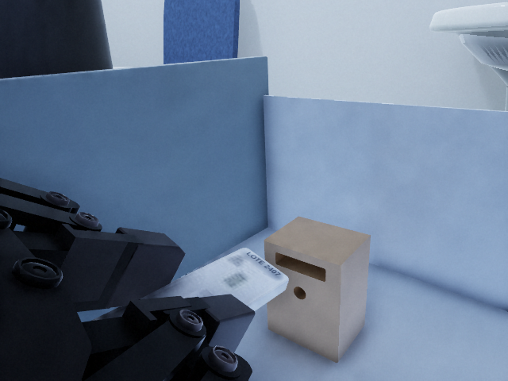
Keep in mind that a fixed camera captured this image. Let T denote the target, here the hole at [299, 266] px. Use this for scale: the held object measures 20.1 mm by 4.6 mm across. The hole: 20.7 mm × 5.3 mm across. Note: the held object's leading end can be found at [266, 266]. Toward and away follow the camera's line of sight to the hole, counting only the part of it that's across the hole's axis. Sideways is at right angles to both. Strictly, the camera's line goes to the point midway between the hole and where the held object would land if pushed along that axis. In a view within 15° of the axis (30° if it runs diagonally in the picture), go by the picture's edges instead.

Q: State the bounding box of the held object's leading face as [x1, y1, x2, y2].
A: [243, 245, 291, 289]
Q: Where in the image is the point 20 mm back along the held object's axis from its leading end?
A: [223, 290]
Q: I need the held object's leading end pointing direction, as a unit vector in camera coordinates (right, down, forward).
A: [0.64, -0.21, 0.74]
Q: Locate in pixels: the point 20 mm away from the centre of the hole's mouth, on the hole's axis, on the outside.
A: [266, 295]
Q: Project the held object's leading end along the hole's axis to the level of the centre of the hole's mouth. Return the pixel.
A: [287, 250]
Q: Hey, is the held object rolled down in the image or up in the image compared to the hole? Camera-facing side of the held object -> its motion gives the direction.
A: Down
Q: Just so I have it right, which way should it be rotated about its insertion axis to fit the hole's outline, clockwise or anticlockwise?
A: Anticlockwise
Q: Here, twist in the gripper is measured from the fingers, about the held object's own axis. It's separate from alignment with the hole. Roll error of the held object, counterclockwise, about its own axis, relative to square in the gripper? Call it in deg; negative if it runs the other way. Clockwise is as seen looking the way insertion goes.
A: 2
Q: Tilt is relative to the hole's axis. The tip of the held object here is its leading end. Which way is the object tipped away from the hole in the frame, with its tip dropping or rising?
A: dropping
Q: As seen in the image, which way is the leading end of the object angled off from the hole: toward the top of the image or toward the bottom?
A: bottom
